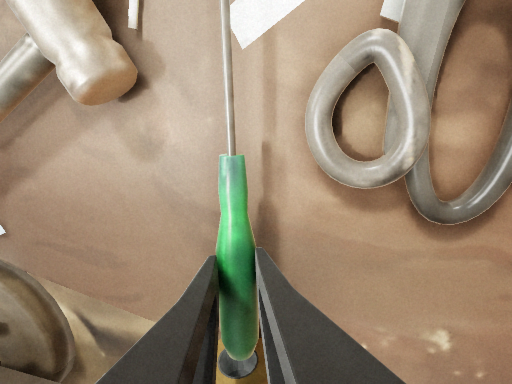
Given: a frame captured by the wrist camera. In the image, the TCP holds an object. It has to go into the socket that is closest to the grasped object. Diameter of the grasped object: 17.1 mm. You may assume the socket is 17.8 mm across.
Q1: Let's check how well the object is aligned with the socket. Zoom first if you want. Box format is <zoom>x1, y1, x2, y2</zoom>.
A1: <zoom>160, 184, 360, 384</zoom>
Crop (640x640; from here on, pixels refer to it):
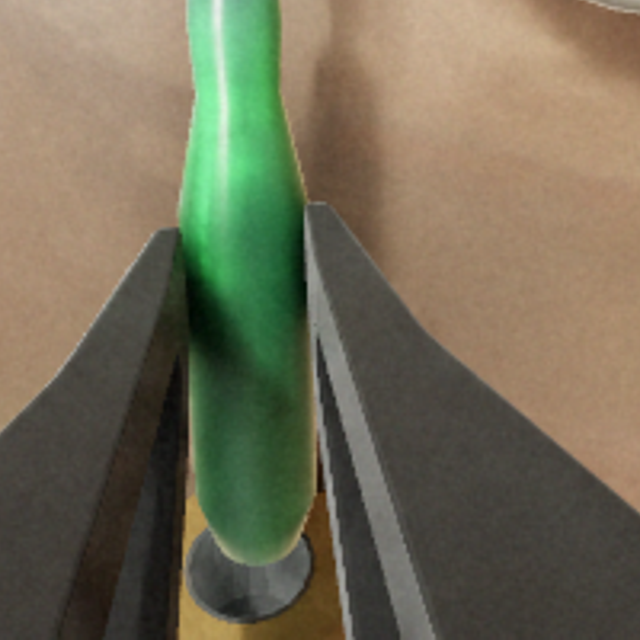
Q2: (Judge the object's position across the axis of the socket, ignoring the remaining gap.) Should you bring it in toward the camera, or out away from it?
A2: Out away from it
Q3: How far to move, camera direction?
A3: 2.5 mm away from the camera.
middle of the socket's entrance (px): (249, 563)
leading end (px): (258, 533)
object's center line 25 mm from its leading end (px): (252, 387)
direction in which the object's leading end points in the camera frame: [0.02, 0.96, 0.28]
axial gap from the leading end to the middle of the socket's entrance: 7.9 mm
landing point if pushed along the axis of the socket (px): (261, 576)
